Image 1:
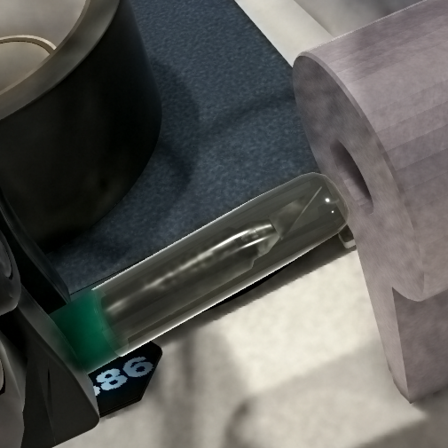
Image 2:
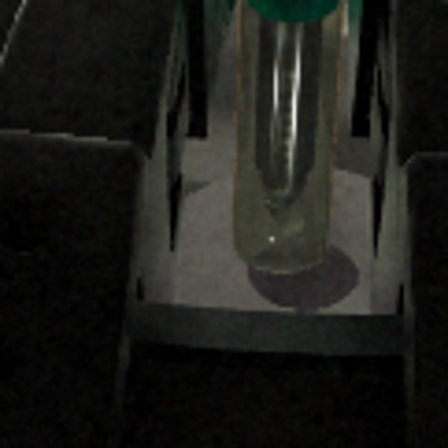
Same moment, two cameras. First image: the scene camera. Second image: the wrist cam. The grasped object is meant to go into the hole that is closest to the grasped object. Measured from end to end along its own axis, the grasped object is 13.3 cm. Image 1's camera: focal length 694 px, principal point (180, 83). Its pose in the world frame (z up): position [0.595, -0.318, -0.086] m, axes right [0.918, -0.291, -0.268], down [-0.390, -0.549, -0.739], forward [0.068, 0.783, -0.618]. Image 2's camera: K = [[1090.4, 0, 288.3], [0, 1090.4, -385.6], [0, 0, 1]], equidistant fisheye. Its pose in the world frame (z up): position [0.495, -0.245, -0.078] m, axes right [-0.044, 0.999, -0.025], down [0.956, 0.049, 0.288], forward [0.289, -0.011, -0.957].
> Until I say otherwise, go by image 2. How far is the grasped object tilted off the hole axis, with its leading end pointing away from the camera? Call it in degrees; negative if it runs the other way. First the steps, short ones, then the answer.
If it were straight, the grasped object would be seen about 39° from end-on
It's seen about 47° from end-on
Its rear end leans 47 - 39 = 8° farther from the camera, so its leading end points closer to the camera
Final answer: -8

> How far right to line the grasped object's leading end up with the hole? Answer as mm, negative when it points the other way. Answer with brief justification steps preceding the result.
Leading end at (279, 264), hole at (303, 273)
Gap along the axis ≈ 3.8 mm
Pushed straight in, it lands at (278, 280)
Its miss has a component of 24.5 px left
Scale that way ≈ 7.02 px/mm
Offset = 24.5 / 7.02 = 3.5 mm
Final answer: 3.5

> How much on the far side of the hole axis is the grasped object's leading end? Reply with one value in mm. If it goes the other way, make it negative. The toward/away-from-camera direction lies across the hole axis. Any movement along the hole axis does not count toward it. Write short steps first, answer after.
Image 2: leading end at (279, 264), hole at (303, 273)
Image 1: leading end at (339, 191), hole at (350, 175)
Let g be the gap along the axis, d the offset away from image 2's camera, and s the offset to the right in image 2
s ≈ -3.5 mm
In image 2 it looks 1.0 mm out along the axis: 0.62 g + 0.78 d + 0.01 s = 1.0
In image 1 it looks 2.9 mm out along the axis: 0.97 g + 0.18 d + 0.14 s = 2.9
Solving: g = 3.8 mm, d = -1.7 mm
Final answer: -1.7

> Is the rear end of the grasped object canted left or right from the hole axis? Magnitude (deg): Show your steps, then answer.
Leading end at (279, 264)
30 mm back along its center line: (287, 97)
If it were straight, that would be at (288, 116)
The difference has a component of 2.6 px left
At about 7.99 px/mm, that's 2.6 / 7.99 = 0.3 mm
Its rear end leans asin(0.3 / 30) = 1° that way, so its leading end points right
Final answer: 1 deg left

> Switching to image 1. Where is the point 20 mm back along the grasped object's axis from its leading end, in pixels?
(236, 248)

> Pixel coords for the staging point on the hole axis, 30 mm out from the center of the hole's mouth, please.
(194, 244)

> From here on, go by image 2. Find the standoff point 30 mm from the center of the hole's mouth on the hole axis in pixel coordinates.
(315, 131)

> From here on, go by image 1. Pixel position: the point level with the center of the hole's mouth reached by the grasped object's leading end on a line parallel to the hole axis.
(359, 182)
